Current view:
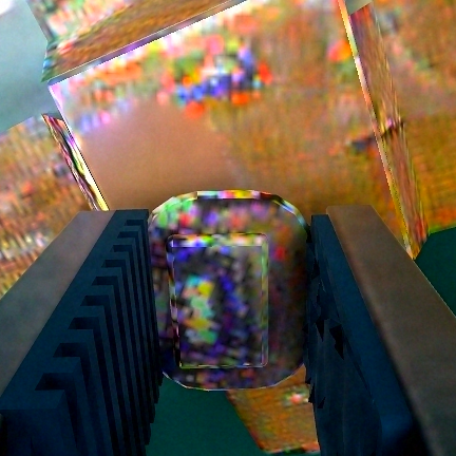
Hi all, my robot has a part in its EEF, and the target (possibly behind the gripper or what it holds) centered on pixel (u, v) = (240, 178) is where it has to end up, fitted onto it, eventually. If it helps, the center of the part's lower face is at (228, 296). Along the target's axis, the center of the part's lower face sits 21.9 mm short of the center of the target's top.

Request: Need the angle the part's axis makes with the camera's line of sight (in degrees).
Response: 25

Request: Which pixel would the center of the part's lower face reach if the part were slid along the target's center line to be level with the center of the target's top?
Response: (237, 237)

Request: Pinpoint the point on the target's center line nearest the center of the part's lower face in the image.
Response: (230, 226)

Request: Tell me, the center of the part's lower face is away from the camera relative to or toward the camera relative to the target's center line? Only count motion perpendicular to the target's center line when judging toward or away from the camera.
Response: Away

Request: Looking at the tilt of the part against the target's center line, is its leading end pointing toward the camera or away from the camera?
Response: Away

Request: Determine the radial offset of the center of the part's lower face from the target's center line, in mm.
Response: 10.0
